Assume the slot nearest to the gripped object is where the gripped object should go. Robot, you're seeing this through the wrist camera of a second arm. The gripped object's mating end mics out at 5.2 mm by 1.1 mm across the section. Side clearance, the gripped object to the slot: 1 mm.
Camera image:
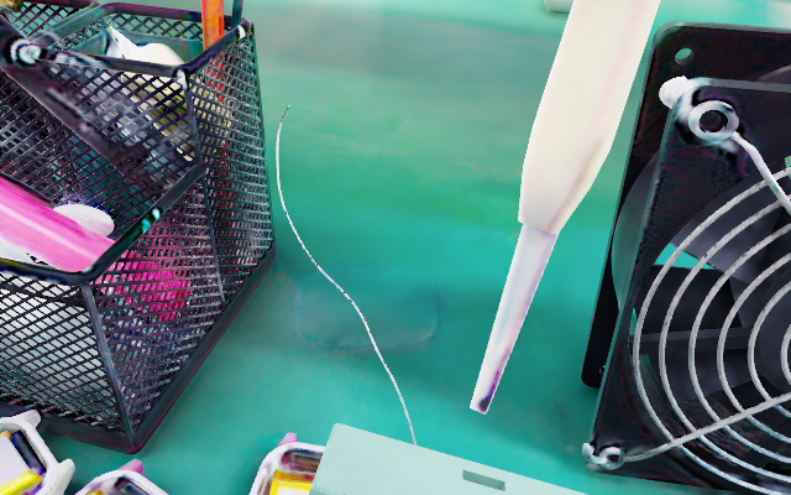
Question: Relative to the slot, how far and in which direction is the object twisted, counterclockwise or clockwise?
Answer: It's twisted 16.1° clockwise.
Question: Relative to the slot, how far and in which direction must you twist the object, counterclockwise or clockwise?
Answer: Twist it 16.1° counterclockwise.
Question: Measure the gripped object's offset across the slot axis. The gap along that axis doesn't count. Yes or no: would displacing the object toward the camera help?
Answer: No
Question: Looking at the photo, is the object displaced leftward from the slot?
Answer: Yes
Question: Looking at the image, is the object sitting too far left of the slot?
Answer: Yes
